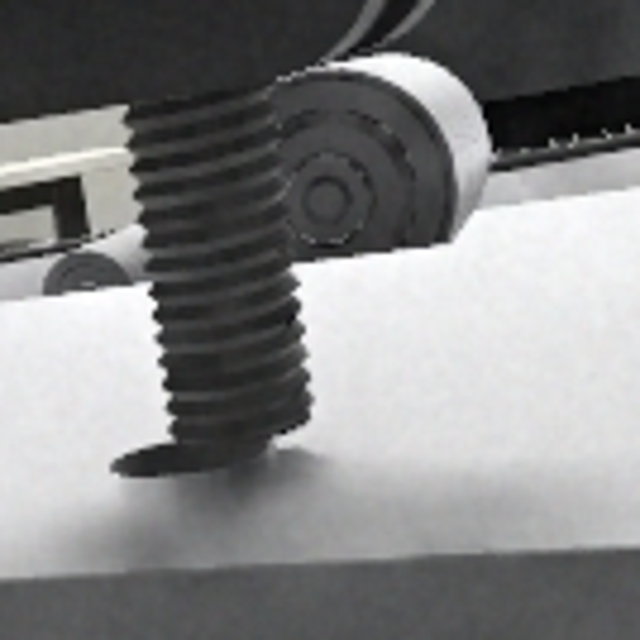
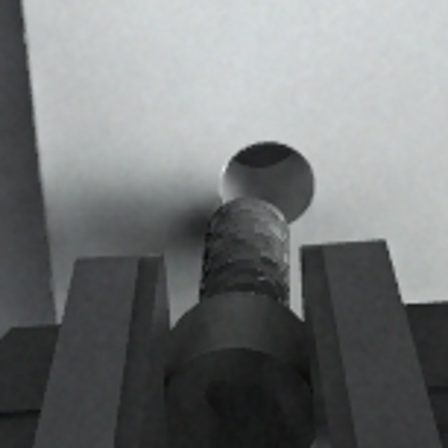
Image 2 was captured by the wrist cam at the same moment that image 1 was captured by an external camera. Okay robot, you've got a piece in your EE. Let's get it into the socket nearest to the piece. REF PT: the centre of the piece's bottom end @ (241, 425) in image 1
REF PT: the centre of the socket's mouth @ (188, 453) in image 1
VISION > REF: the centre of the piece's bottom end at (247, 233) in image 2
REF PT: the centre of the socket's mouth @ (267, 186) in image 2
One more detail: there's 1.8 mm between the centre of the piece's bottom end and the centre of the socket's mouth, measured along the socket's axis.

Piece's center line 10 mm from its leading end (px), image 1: (216, 239)
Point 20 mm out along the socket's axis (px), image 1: (136, 85)
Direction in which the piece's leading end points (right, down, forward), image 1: [0.18, 0.92, 0.36]
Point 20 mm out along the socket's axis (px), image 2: (281, 296)
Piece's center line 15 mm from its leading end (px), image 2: (242, 322)
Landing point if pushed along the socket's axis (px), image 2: (246, 224)
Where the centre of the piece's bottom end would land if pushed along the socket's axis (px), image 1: (245, 458)
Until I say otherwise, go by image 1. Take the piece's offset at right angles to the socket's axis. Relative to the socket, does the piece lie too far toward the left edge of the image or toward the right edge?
It lies too far toward the right edge.
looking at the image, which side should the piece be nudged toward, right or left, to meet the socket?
left
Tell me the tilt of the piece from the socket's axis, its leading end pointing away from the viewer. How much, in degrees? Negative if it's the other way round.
+4
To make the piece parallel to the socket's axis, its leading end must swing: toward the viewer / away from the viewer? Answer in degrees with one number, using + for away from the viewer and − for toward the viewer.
-4
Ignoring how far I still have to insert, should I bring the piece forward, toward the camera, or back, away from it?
I should bring it back.
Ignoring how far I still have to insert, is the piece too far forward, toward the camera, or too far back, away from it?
It's too far forward.
